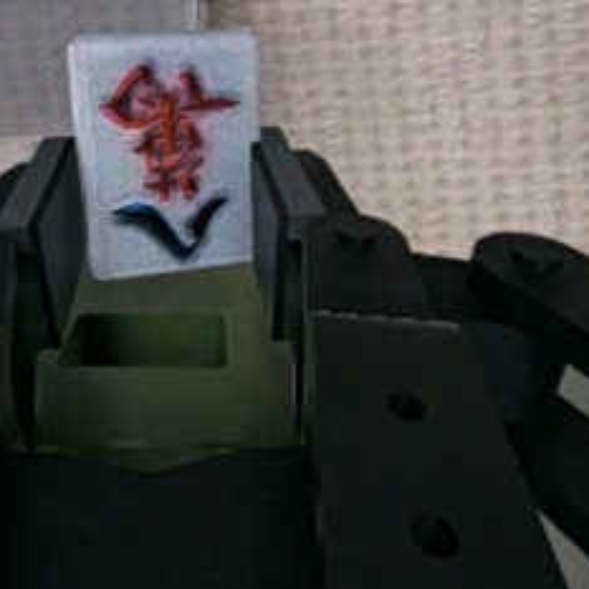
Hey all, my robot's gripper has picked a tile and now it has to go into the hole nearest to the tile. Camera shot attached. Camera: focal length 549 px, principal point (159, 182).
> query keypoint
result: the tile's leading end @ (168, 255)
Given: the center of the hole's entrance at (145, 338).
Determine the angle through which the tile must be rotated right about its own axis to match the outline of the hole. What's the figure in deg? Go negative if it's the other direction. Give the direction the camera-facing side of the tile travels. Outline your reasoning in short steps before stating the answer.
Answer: Across its leading end, its midline runs from (88, 265) to (244, 245)
Matched to the hole, that would run from (89, 256) to (250, 253)
So it's rolled about 17° right
Final answer: -17
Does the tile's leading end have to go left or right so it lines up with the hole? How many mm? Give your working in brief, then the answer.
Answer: Leading end at (168, 255), hole at (145, 338)
Gap along the axis ≈ 17.8 mm
Pushed straight in, it lands at (171, 336)
Its miss has a component of 26.3 px right
Scale that way ≈ 4.86 px/mm
Offset = 26.3 / 4.86 = 5.4 mm
Final answer: Left, 5.4 mm
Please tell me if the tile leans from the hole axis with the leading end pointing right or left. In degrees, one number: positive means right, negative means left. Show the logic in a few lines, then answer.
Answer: Leading end at (168, 255)
30 mm back along its center line: (160, 103)
If it were straight, that would be at (162, 103)
The difference has a component of 1.9 px left
At about 5.34 px/mm, that's 1.9 / 5.34 = 0.4 mm
Its back end leans asin(0.4 / 30) = 1° that way, so its leading end points right
Final answer: 1
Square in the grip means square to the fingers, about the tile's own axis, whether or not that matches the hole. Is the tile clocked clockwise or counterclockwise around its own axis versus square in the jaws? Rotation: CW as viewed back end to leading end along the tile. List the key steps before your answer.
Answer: Across its leading end, its midline runs from (88, 265) to (244, 245)
Square in the fingers, that would run from (88, 258) to (249, 252)
So it's rolled about 14° counterclockwise
Final answer: Counterclockwise
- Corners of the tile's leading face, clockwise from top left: (83, 248), (227, 232), (264, 262), (93, 284)
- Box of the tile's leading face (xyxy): [83, 232, 264, 284]
